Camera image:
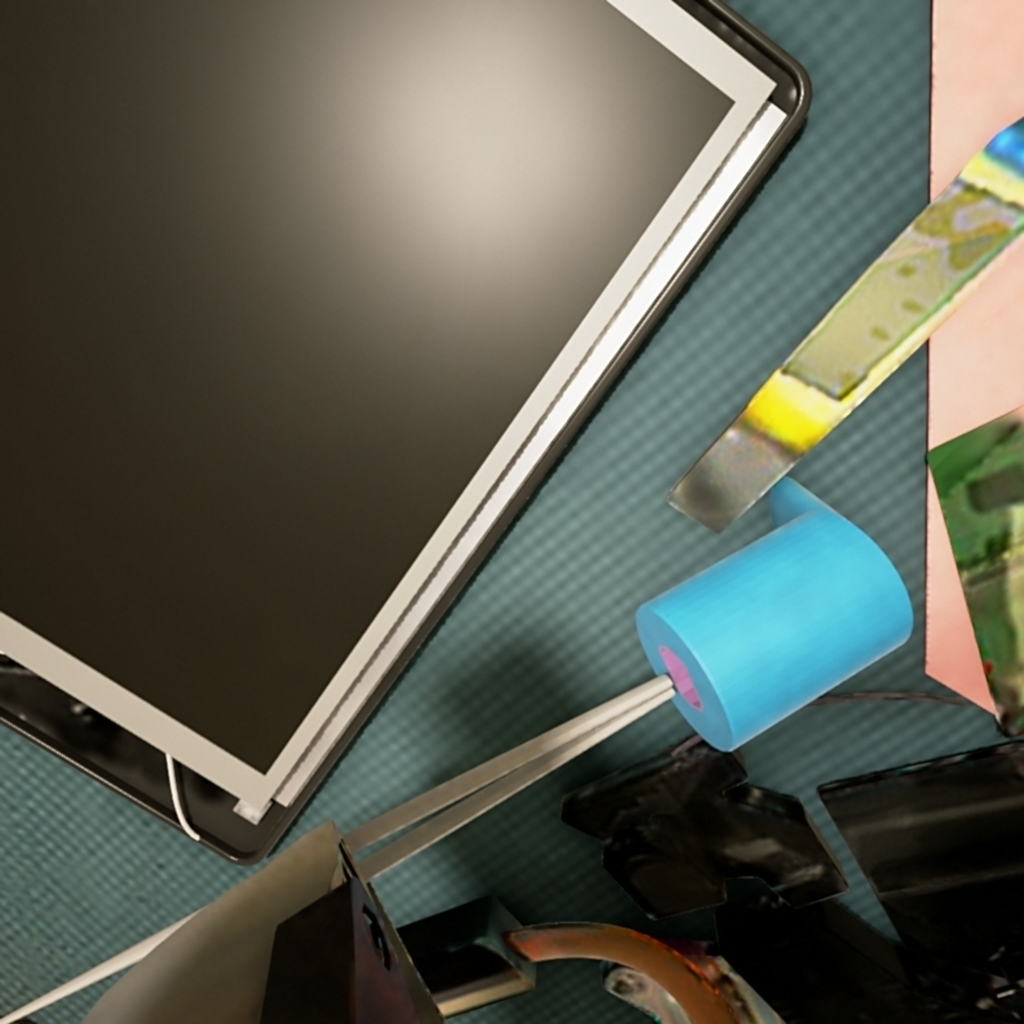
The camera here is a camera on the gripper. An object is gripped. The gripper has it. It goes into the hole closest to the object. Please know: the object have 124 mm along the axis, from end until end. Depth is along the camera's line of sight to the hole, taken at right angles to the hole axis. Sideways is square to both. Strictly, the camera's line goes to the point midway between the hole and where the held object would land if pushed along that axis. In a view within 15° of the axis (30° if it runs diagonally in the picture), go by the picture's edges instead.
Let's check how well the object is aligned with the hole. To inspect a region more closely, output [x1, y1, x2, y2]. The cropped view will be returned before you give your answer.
[480, 580, 720, 820]
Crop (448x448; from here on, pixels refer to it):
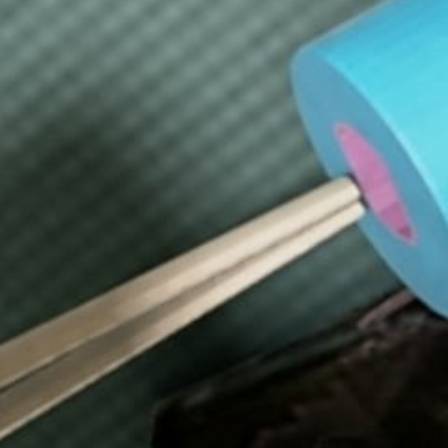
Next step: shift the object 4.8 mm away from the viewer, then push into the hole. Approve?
Yes. It's already straight, so go ahead.
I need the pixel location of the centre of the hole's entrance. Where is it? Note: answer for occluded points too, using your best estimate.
(374, 183)
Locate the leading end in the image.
(354, 194)
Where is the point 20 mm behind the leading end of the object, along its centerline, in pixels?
(160, 302)
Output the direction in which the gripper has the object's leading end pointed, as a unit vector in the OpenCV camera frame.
[0.89, -0.43, 0.18]
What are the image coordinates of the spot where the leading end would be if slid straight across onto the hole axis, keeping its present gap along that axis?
(343, 201)
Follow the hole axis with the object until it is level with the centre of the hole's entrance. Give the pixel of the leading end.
(386, 175)
